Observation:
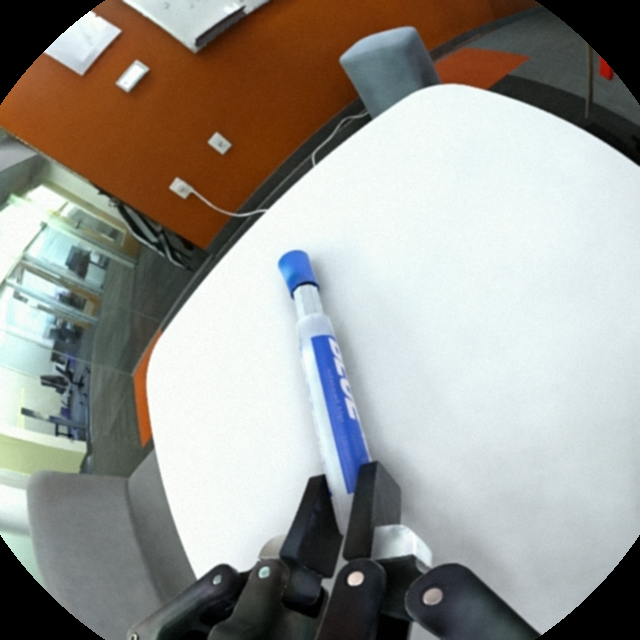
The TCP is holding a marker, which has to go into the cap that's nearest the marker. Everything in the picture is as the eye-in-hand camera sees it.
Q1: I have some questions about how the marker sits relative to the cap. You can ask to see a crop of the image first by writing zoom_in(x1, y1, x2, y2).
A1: zoom_in(260, 260, 370, 370)
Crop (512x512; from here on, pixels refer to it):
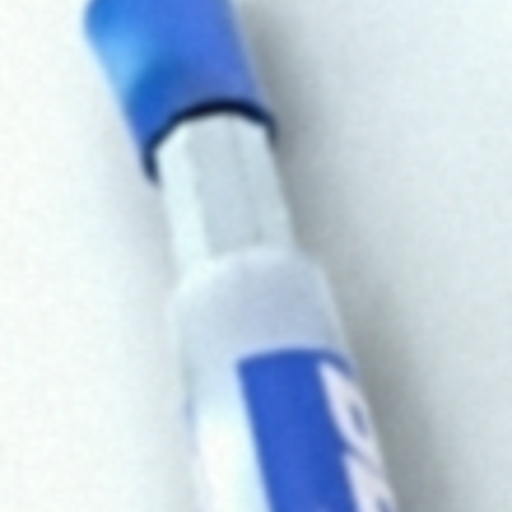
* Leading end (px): [212, 153]
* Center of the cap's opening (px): [209, 147]
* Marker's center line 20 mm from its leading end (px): [248, 303]
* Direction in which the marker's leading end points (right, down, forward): [-0.21, -0.81, 0.54]
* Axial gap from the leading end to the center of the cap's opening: 2.1 mm
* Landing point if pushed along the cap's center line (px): [206, 139]

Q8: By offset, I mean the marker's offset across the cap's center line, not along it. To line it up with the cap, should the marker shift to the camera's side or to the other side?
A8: the other side

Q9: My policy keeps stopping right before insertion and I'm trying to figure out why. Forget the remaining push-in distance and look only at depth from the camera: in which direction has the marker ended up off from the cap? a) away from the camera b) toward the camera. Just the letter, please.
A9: b

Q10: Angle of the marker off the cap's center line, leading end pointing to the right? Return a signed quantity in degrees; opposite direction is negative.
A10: 6

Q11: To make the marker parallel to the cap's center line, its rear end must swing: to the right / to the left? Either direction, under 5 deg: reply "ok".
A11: Right
